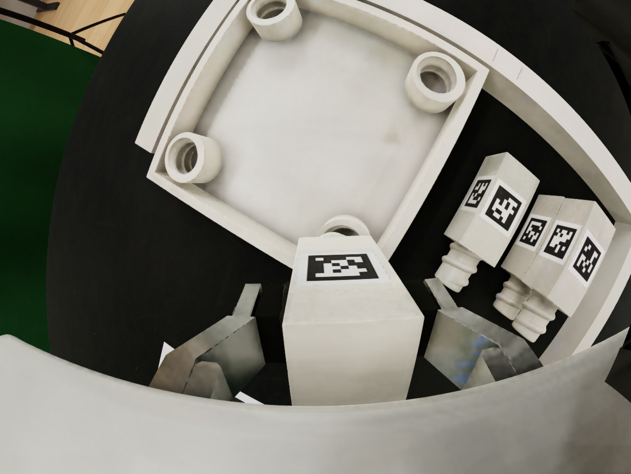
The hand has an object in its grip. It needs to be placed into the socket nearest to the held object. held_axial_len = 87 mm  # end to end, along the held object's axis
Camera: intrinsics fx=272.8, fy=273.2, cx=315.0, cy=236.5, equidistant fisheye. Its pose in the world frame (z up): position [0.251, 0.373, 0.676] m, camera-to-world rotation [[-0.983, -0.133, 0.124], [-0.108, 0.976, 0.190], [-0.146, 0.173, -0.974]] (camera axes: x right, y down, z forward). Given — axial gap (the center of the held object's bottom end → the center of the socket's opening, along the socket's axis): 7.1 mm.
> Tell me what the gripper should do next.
Swing the object's rear end 8.4° left and 6.3° toward the top of the picture, pivoting on its leading end. Shift the object 4 mm right. Then push it straight in.
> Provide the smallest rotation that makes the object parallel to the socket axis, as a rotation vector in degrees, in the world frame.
[5, 9, 0]
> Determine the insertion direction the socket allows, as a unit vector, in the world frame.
[0.00, 0.00, -1.00]
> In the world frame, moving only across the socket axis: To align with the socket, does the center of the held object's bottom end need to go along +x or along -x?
-x
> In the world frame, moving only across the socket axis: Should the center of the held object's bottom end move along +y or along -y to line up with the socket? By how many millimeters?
1 mm -y
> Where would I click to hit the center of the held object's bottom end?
[332, 250]
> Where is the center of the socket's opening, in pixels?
[341, 246]
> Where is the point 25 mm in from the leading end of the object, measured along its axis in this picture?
[335, 269]
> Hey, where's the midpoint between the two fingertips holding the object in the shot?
[343, 301]
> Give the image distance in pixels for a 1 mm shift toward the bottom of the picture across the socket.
1.8
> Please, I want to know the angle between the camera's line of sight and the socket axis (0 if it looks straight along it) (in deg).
12.4
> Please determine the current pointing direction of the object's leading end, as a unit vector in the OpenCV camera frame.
[0.00, -0.28, 0.96]
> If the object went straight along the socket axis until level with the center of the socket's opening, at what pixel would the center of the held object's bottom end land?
[333, 247]
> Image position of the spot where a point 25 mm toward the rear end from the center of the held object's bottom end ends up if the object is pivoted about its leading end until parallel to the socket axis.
[326, 263]
